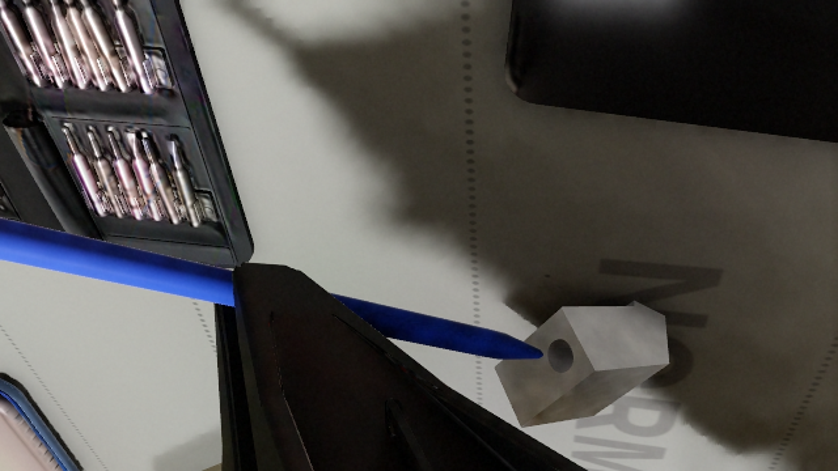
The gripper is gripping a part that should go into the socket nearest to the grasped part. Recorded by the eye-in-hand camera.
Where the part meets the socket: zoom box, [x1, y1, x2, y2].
[460, 280, 630, 450]
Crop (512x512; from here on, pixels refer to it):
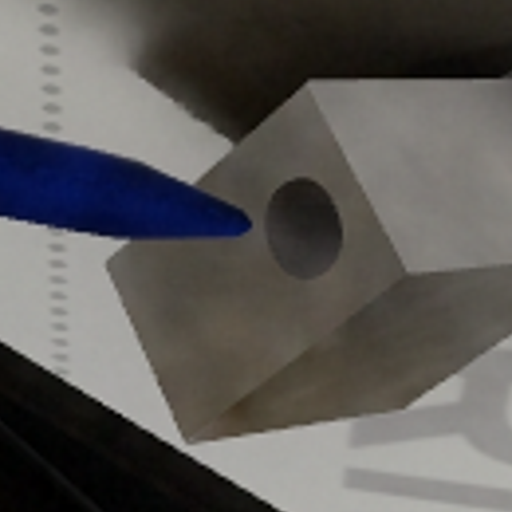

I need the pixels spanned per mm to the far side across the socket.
9.4

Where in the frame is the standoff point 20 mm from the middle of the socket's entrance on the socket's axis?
(125, 242)

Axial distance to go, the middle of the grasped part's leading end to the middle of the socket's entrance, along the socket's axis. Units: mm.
8 mm

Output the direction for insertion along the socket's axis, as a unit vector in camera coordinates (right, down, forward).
[0.80, 0.06, 0.60]

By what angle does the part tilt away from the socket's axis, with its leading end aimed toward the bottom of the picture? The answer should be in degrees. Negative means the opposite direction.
12

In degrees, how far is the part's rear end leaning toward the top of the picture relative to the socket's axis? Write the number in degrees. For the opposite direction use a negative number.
12

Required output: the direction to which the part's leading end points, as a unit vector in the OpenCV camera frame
[0.84, 0.25, 0.48]

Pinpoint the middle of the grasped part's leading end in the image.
(247, 225)

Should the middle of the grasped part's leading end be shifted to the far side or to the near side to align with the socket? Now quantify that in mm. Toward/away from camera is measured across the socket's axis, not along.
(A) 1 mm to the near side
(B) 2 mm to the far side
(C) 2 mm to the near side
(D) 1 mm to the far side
B

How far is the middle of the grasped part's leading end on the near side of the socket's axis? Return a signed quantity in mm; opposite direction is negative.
2

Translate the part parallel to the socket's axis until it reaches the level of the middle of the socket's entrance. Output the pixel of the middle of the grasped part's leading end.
(318, 219)

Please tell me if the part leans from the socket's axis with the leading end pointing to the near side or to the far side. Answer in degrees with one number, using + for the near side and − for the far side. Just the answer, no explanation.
4

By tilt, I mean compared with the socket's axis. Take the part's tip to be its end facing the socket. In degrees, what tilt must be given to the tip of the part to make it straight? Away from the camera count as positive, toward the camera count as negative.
+4°

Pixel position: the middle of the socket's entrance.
(302, 228)

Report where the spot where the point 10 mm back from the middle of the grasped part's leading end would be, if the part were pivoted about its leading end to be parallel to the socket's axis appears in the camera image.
(156, 231)

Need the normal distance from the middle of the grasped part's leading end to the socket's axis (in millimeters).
2
